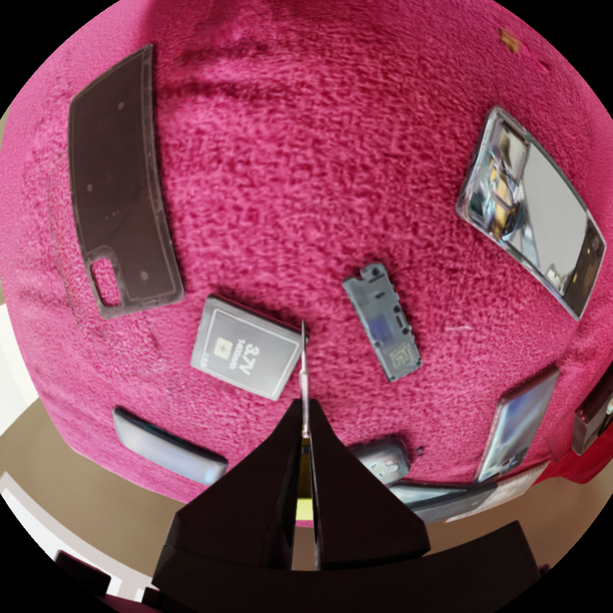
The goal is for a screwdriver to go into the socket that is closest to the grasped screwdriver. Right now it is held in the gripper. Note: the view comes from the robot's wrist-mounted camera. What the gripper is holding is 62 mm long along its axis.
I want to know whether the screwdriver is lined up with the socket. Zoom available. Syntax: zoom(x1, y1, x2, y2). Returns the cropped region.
zoom(260, 380, 360, 480)
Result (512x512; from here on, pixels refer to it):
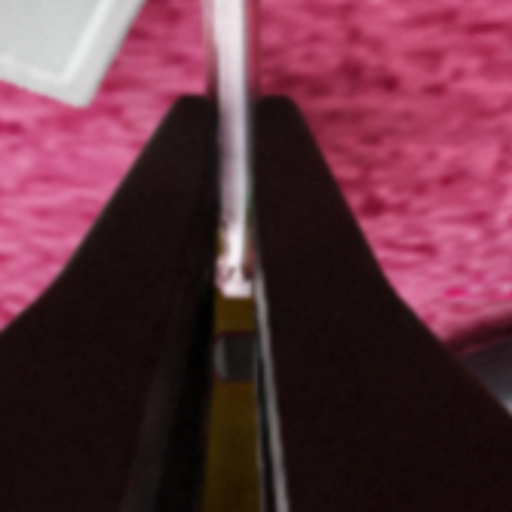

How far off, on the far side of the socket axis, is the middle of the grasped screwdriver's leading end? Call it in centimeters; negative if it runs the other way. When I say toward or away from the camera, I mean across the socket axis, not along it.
0.26

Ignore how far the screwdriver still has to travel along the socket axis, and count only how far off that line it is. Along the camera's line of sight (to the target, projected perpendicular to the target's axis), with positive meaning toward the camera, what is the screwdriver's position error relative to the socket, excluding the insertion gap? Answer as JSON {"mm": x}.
{"mm": -2.6}

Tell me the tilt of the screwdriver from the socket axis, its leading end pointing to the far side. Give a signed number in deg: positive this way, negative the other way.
0.4

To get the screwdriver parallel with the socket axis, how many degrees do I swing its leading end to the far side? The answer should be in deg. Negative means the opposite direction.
-0.4

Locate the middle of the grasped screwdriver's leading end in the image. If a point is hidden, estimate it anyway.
(238, 284)

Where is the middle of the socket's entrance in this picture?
(238, 356)

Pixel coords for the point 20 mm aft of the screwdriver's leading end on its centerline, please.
(233, 140)

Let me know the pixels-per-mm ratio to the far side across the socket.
7.9

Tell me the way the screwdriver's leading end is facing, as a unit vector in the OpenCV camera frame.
[0.02, 0.93, 0.36]

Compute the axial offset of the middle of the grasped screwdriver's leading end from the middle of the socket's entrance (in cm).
0.86

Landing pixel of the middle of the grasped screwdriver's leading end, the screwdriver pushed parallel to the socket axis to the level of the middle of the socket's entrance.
(240, 336)

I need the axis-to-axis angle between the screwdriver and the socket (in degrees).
0.4
